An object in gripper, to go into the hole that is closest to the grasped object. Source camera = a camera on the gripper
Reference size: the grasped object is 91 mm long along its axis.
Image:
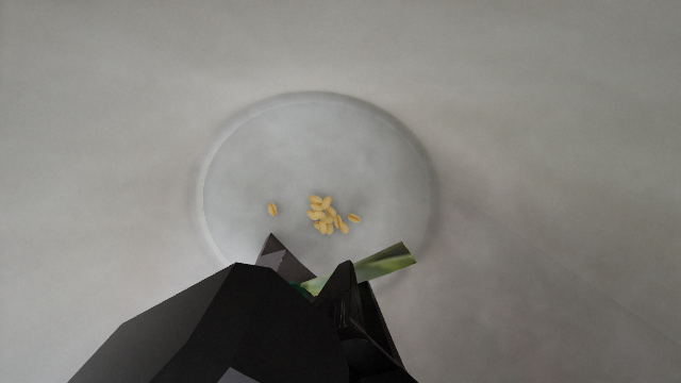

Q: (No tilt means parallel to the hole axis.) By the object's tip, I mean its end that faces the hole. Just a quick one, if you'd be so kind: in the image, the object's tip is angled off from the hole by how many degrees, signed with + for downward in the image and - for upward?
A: +10°
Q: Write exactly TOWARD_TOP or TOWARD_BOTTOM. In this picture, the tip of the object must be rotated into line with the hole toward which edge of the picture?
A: TOWARD_TOP
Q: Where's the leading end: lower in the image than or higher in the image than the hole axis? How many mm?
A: higher, 1.3 mm
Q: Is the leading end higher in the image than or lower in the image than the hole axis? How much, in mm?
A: higher, 1.3 mm
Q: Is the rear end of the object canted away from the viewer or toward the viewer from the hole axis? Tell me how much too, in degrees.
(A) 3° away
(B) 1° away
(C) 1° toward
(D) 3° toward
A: A
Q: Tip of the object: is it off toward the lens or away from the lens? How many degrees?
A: Toward the lens, 3°
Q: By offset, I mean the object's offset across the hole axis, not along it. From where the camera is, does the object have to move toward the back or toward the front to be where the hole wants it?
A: front
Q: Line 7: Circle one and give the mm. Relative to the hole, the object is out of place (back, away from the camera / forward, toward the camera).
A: Back, away from the camera, 9.4 mm
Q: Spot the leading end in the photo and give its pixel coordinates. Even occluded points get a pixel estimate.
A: (307, 288)
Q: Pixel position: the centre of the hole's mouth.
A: (298, 291)
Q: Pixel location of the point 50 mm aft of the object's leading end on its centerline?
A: (358, 269)
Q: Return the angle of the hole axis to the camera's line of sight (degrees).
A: 47°
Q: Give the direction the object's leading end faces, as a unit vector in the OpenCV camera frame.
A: [-0.83, 0.45, 0.32]
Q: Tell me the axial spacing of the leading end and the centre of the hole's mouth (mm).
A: 1.4 mm
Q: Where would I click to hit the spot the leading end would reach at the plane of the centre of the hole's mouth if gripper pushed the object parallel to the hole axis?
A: (306, 289)
